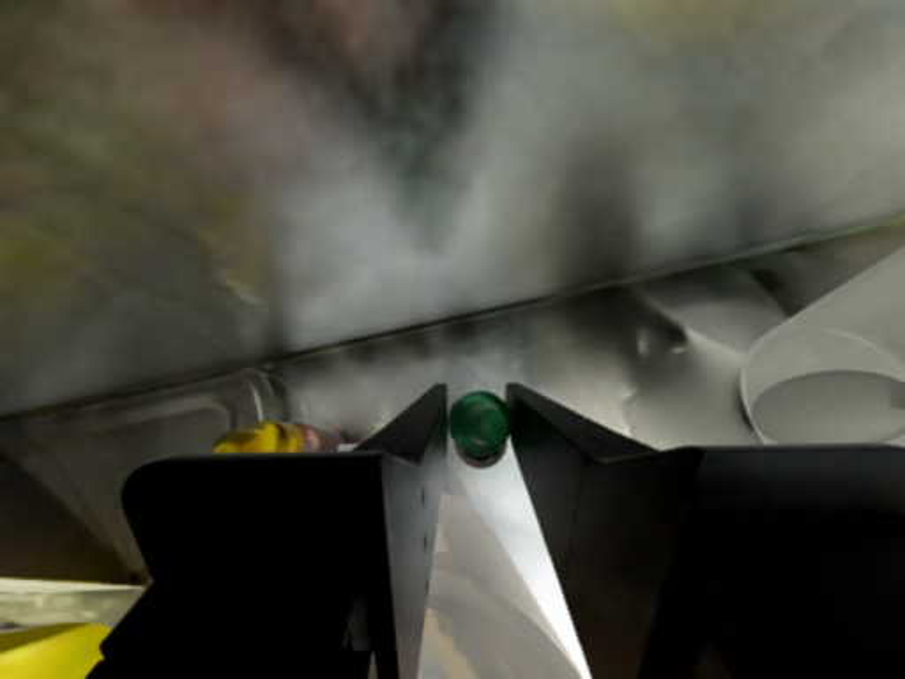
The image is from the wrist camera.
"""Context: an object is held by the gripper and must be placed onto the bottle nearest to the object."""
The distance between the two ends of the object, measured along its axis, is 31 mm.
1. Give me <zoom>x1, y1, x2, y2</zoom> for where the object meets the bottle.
<zoom>380, 350, 560, 530</zoom>
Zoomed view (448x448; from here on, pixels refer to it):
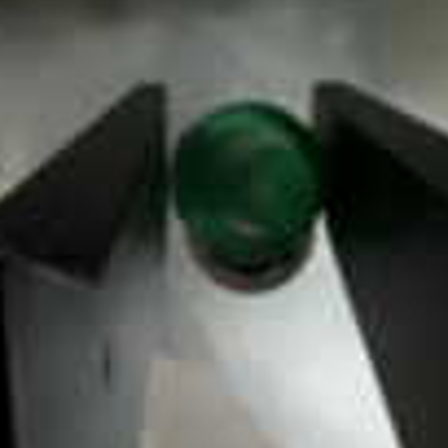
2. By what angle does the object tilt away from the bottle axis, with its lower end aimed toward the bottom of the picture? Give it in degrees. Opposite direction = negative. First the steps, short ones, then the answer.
Lower end at (237, 175)
30 mm back along its center line: (263, 184)
If it were straight, that would be at (225, 149)
The difference has a component of 34.7 px toward the bottom of the picture
At about 9.7 px/mm, that's 34.7 / 9.7 = 3.6 mm
Its top leans asin(3.6 / 30) = 7° that way, so its lower end points toward the top of the picture
Answer: -7
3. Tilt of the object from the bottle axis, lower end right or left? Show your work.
Lower end at (237, 175)
30 mm back along its center line: (263, 184)
If it were straight, that would be at (225, 149)
The difference has a component of 36.2 px right
At about 9.47 px/mm, that's 36.2 / 9.47 = 3.8 mm
Its top leans asin(3.8 / 30) = 7° that way, so its lower end points left
Answer: Left
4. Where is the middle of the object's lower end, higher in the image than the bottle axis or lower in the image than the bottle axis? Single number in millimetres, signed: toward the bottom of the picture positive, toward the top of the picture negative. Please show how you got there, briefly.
Lower end at (237, 175), bottle at (249, 219)
Gap along the axis ≈ 5.9 mm
Pushed straight on, it lands at (239, 178)
Its miss has a component of 41.1 px toward the top of the picture
Scale that way ≈ 6.98 px/mm
Offset = 41.1 / 6.98 = 5.9 mm
Answer: -5.9
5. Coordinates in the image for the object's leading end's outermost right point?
(309, 173)
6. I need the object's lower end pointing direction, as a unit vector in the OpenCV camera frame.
[-0.01, 0.22, 0.97]
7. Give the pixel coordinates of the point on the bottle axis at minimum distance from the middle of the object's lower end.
(248, 218)
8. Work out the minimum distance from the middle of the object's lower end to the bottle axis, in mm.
6.0 mm
